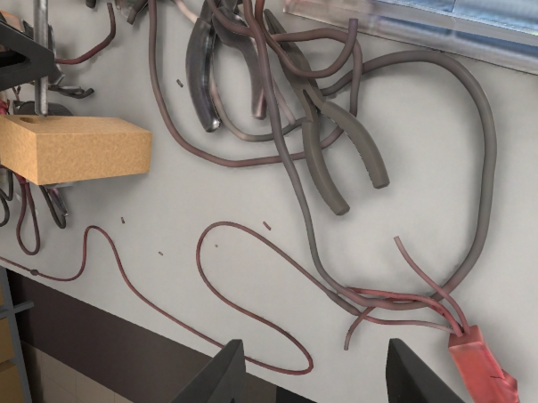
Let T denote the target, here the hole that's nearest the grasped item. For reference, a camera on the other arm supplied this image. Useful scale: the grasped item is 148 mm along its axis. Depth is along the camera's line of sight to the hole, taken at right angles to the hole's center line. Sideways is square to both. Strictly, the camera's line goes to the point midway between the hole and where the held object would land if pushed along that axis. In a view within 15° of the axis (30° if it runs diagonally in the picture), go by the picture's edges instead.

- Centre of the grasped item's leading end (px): (41, 115)
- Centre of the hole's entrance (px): (29, 120)
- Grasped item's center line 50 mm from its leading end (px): (40, 40)
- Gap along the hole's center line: 2.7 mm
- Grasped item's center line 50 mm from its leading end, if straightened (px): (38, 36)
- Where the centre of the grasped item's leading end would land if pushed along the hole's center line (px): (41, 119)
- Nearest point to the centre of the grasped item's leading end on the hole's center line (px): (29, 116)
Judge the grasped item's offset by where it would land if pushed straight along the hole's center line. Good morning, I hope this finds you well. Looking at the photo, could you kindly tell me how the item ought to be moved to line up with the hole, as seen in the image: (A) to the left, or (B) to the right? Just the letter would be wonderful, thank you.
A
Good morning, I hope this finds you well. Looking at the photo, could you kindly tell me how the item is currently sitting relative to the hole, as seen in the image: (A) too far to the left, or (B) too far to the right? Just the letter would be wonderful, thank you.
B
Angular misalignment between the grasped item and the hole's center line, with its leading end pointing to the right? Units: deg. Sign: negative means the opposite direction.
-1
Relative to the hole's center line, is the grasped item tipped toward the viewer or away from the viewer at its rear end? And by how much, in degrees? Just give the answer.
Toward, 12°
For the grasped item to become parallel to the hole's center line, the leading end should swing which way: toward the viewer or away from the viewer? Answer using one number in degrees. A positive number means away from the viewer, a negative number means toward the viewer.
-12
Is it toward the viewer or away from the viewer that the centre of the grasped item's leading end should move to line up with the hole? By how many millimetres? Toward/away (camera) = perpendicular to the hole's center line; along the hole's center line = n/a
Unclear from this view: probably between 17.0 mm toward and 5.0 mm toward. A closer look or another angle would help.
